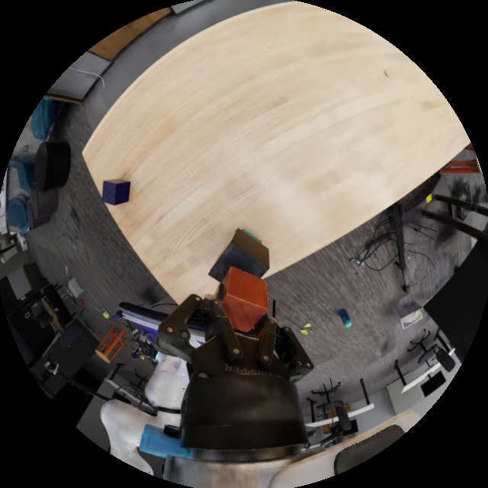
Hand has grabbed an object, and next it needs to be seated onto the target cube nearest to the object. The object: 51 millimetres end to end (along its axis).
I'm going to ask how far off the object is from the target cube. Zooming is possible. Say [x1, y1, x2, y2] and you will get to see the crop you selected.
[160, 210, 290, 340]
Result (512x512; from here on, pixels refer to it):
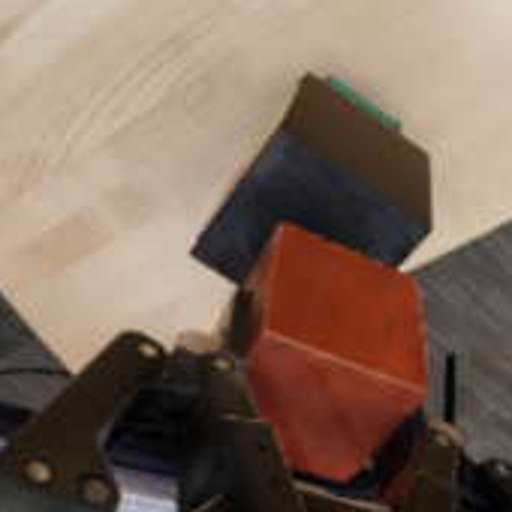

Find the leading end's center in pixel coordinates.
x=317, y=302

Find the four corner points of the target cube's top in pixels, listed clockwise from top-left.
x=278, y=124, x=434, y=229, x=329, y=343, x=186, y=254

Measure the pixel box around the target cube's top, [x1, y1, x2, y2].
[186, 124, 434, 343]

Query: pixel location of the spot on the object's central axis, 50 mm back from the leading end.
x=309, y=414

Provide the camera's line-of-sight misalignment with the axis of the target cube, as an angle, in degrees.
32°

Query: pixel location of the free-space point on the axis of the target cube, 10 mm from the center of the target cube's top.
x=301, y=258

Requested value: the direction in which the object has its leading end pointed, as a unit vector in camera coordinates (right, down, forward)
[0.03, -0.43, 0.90]

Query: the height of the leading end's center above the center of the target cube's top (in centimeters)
2.55 cm

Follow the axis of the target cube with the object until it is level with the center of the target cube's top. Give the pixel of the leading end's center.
x=326, y=262

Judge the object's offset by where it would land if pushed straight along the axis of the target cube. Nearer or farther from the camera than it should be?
farther

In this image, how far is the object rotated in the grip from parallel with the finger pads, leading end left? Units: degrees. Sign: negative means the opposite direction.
0

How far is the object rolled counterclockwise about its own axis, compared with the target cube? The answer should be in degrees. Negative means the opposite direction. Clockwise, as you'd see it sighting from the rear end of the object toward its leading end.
8

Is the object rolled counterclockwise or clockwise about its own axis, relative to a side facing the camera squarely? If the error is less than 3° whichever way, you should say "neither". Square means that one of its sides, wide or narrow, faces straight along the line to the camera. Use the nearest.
Clockwise

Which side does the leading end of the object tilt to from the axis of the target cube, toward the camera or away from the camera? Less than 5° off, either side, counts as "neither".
neither
